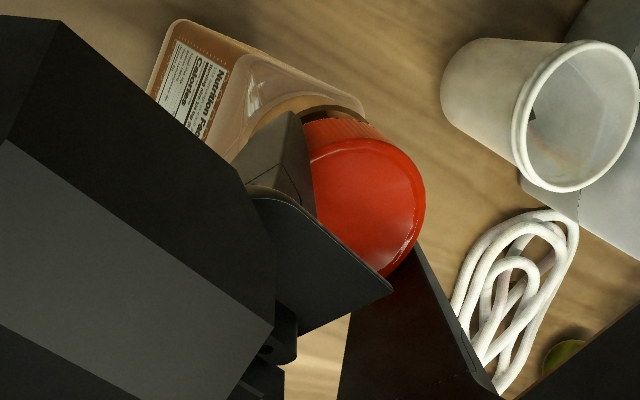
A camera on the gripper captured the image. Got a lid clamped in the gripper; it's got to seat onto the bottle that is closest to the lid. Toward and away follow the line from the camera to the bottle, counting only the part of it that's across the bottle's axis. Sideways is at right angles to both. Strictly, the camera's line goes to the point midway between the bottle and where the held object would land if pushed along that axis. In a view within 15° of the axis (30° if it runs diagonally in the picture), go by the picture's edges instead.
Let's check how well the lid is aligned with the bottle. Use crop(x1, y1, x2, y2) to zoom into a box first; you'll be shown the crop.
crop(190, 70, 440, 320)
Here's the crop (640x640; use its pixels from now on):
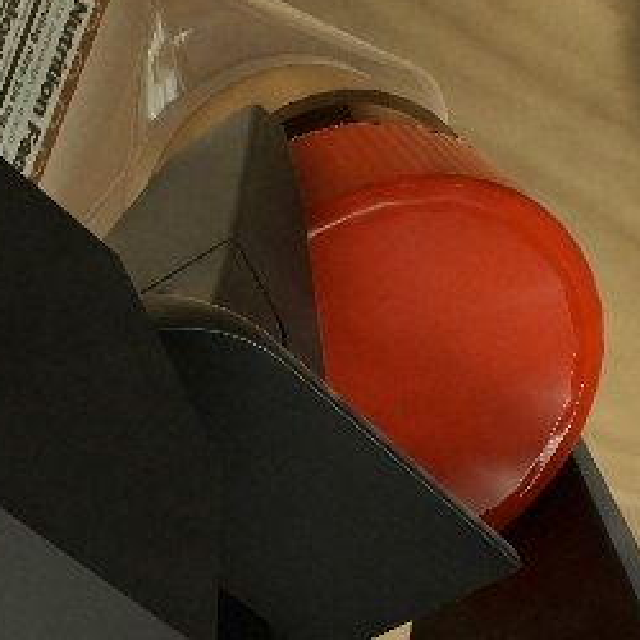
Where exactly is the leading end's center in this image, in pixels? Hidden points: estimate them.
[344, 327]
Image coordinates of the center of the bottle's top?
[341, 258]
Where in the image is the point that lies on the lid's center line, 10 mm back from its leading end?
[383, 373]
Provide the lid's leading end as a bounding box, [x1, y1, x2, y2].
[132, 120, 541, 515]
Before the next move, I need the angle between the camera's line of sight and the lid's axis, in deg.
35°
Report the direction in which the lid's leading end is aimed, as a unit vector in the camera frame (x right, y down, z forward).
[-0.36, -0.44, 0.82]
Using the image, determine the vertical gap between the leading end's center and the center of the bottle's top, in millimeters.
10.4 mm
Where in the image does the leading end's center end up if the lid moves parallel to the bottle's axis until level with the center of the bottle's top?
[299, 292]
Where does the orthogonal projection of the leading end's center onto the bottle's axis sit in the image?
[387, 291]
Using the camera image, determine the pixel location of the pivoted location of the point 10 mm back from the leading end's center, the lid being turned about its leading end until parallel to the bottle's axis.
[392, 364]
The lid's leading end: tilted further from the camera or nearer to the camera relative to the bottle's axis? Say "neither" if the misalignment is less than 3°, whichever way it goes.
neither
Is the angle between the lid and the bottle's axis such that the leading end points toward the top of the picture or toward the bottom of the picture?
Up
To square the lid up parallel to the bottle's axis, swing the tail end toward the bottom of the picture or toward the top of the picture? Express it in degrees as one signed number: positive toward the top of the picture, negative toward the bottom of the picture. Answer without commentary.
+7
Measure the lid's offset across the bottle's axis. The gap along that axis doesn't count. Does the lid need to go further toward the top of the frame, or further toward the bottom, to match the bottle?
Further toward the top
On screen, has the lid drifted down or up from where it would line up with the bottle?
Down
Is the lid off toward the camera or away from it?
toward
